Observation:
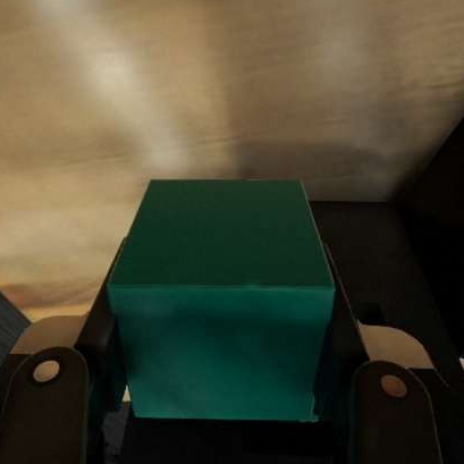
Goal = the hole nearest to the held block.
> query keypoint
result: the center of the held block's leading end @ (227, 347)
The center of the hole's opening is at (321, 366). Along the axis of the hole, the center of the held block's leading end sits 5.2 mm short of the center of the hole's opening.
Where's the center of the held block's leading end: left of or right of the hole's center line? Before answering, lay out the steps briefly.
Leading end at (227, 347), hole at (321, 366)
Gap along the axis ≈ 5.2 mm
Pushed straight in, it lands at (227, 355)
Its miss has a component of 95.0 px left
Scale that way ≈ 3.35 px/mm
Offset = 95.0 / 3.35 = 28.4 mm
Answer: left

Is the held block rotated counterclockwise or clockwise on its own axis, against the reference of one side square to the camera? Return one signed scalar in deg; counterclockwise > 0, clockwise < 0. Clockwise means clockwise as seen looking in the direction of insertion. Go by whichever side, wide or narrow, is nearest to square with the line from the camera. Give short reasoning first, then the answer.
Across its leading end, its midline runs from (151, 346) to (303, 348)
Square to the camera, that would run from (151, 348) to (302, 346)
So it's rolled about 2° clockwise
Answer: -2

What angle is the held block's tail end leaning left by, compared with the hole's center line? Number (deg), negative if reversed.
3

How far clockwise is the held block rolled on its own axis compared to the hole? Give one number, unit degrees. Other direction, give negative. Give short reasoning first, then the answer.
Across its leading end, its midline runs from (151, 346) to (303, 348)
Matched to the hole, that would run from (152, 345) to (303, 349)
So it's rolled about 1° counterclockwise
Answer: -1

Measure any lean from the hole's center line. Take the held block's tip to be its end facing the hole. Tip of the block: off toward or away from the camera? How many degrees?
Toward, 11°
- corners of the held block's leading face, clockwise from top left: (163, 293), (293, 294), (317, 424), (135, 421)
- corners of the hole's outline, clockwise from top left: (243, 298), (380, 302), (428, 461), (241, 452)
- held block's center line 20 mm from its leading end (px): (226, 299)
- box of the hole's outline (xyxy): [241, 298, 428, 461]
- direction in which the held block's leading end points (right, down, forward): [0.02, 0.87, 0.49]
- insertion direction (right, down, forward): [0.01, 0.75, 0.66]
